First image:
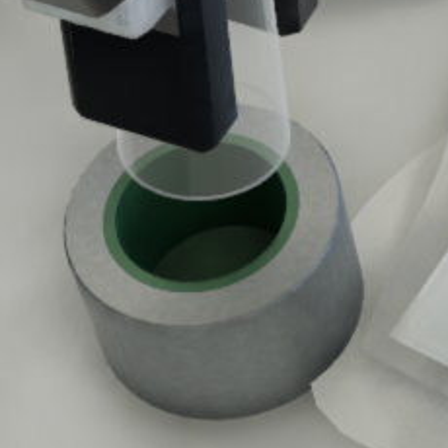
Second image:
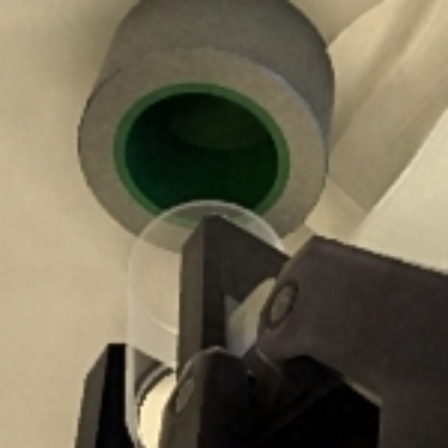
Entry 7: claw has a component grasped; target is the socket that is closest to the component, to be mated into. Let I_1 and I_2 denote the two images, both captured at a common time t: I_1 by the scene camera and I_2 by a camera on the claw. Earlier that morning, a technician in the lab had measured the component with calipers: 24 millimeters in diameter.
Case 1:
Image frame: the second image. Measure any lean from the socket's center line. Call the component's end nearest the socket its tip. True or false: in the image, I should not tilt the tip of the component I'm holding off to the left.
True
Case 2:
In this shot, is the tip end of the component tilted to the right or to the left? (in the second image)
It's tilted to the left.
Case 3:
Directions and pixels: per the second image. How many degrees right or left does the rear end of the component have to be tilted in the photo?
6° left.
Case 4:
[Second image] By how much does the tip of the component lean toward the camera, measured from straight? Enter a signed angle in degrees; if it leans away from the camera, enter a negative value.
-9°
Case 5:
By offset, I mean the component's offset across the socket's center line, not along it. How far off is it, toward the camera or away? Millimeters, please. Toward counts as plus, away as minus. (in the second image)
-4.1 mm
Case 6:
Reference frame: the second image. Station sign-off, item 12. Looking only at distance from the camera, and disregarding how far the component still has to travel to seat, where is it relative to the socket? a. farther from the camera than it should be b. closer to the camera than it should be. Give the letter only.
a
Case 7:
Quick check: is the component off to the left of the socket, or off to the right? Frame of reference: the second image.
It's off to the right.
